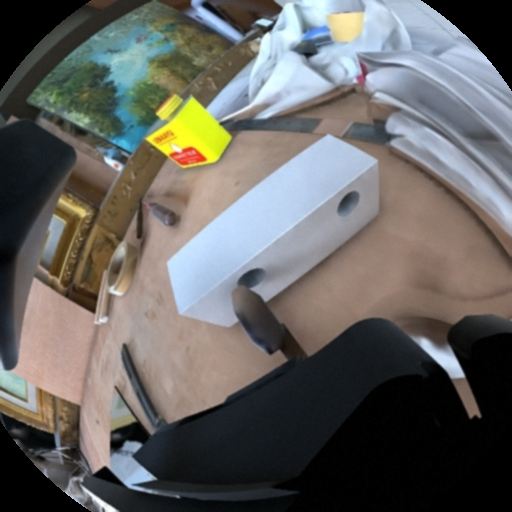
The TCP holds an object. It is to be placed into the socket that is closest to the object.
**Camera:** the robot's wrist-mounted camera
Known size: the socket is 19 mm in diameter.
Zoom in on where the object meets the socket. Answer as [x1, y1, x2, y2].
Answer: [170, 240, 300, 370]
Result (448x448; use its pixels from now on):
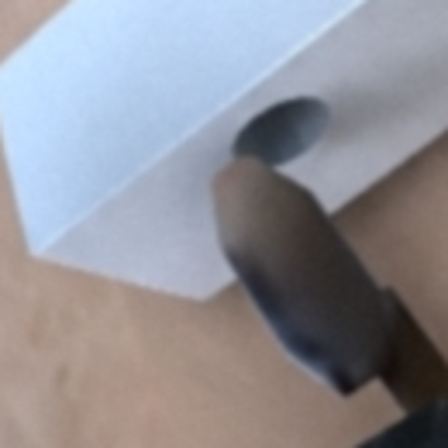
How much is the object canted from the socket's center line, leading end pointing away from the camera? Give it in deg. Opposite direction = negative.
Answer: -11
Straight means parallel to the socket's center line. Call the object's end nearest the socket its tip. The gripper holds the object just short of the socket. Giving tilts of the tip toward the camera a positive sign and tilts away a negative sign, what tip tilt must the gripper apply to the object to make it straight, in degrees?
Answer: -11°
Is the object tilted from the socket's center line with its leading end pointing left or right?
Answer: Left
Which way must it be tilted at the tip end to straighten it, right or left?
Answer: right
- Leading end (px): x=232, y=172
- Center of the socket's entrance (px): x=282, y=135
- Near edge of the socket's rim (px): x=270, y=106
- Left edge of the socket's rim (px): x=233, y=160
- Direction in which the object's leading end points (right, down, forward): [-0.56, -0.72, 0.42]
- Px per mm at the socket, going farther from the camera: 3.0
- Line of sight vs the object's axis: 70°
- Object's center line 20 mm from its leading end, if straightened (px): x=282, y=271
